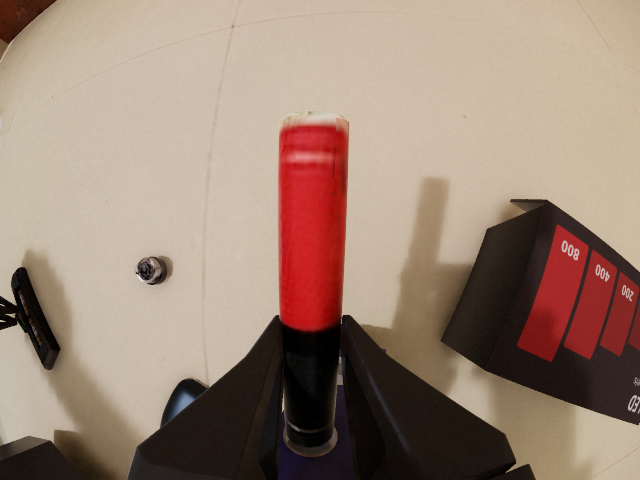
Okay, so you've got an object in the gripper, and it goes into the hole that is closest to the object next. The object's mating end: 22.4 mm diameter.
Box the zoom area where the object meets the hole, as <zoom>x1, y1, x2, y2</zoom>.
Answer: <zoom>140, 230, 390, 480</zoom>
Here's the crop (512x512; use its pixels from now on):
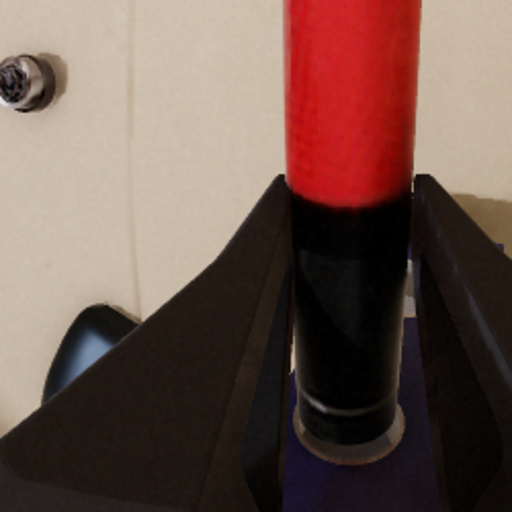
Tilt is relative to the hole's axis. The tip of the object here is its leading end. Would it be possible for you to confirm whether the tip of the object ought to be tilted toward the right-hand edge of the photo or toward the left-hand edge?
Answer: It ought to be tilted toward the left-hand edge.
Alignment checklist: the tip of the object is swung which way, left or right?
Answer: right
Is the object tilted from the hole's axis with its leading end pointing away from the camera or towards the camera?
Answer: towards
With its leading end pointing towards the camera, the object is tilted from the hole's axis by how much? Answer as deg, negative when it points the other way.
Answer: 4.5
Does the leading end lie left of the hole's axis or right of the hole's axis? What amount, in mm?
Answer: left, 0.6 mm
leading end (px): [347, 413]
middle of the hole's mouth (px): [348, 419]
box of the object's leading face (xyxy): [299, 380, 394, 449]
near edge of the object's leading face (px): [342, 449]
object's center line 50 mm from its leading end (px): [347, 244]
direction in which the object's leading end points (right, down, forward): [-0.02, 0.98, 0.22]
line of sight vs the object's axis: 39.5°
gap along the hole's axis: 2.8 mm
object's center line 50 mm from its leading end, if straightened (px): [363, 258]
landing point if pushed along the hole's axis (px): [346, 419]
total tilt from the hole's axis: 5.8°
